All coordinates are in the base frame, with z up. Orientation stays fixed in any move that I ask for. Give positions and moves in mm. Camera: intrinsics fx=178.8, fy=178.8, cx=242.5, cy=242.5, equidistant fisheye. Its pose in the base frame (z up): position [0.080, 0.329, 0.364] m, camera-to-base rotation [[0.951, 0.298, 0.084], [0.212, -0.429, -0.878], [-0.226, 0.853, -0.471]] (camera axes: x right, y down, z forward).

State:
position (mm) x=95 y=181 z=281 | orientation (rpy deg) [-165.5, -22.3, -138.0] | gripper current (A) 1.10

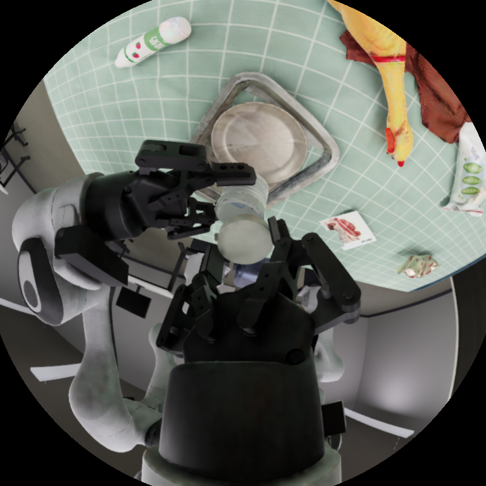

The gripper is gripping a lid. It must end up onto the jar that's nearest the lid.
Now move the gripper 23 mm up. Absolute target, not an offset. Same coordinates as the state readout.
x=95 y=181 z=304
